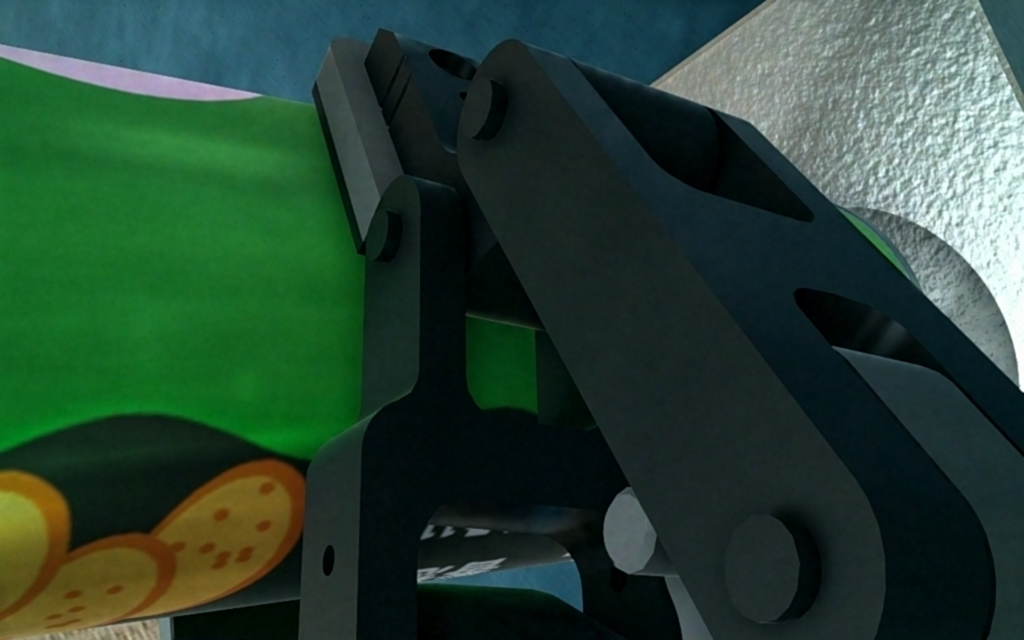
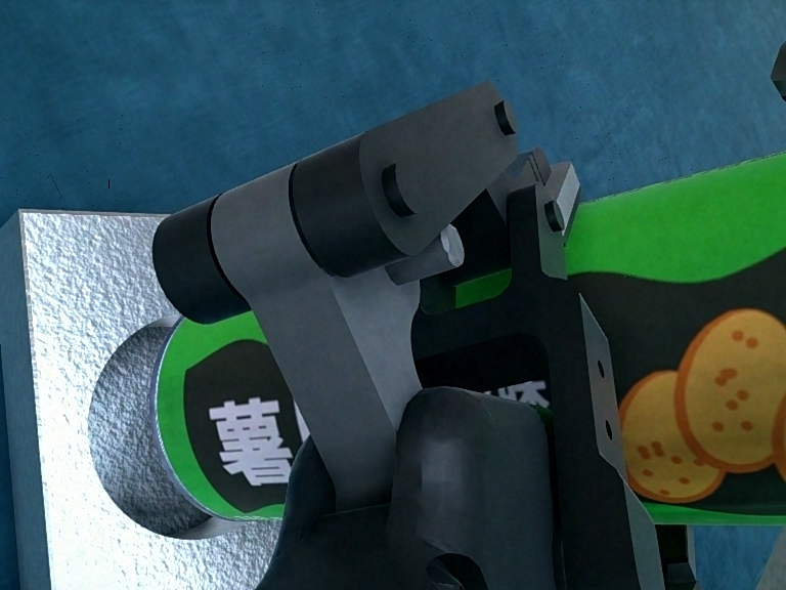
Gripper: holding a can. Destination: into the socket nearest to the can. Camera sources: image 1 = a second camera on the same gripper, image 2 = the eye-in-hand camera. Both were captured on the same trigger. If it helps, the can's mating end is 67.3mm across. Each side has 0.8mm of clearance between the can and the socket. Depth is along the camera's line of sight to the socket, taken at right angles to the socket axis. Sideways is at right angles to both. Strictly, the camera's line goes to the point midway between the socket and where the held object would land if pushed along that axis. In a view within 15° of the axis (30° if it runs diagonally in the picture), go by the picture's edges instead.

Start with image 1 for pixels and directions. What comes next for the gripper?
Tilt the can's rear end 13° down in the image, pivoting on its leading end. Move the can 0.67 cm down in the image and 0.35 cm toward the camera. Then push it straight in.
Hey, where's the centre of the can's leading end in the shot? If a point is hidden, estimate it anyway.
x=781, y=362
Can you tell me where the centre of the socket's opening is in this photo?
x=850, y=370
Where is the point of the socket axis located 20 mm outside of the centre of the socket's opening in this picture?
x=799, y=391
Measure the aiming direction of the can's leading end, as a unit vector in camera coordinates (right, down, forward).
[0.77, 0.04, 0.64]
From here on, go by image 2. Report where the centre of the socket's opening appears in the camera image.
x=202, y=422
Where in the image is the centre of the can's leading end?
x=245, y=403
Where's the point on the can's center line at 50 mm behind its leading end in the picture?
x=375, y=387
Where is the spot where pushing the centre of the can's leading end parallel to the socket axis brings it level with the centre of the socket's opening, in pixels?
x=220, y=408
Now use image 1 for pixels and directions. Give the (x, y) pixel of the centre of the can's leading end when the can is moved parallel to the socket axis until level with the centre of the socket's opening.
x=824, y=346
